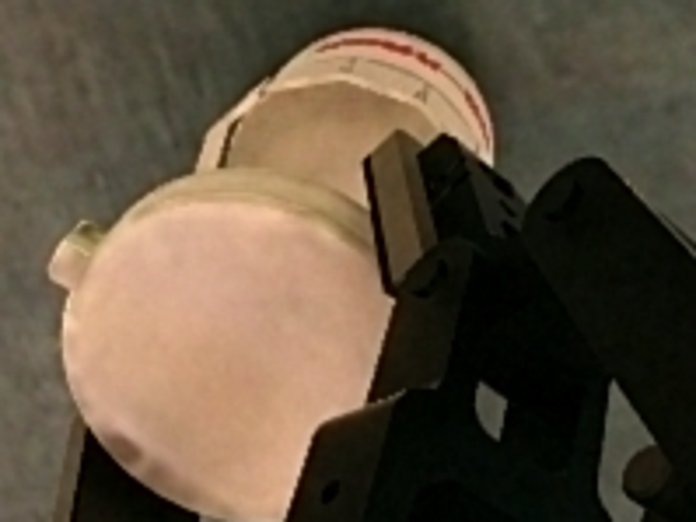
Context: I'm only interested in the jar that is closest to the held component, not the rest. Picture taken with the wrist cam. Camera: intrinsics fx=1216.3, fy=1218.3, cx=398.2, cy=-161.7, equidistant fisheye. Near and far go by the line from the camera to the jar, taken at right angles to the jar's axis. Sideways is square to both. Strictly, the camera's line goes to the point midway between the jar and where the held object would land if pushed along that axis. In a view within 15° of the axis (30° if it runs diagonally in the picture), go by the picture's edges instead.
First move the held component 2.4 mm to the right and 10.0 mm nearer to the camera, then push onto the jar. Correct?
Yes. It's already straight, so go ahead.
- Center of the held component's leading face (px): (259, 332)
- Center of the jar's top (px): (334, 220)
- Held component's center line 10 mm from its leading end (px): (245, 362)
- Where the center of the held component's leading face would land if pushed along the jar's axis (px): (297, 262)
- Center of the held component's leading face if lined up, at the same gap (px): (301, 287)
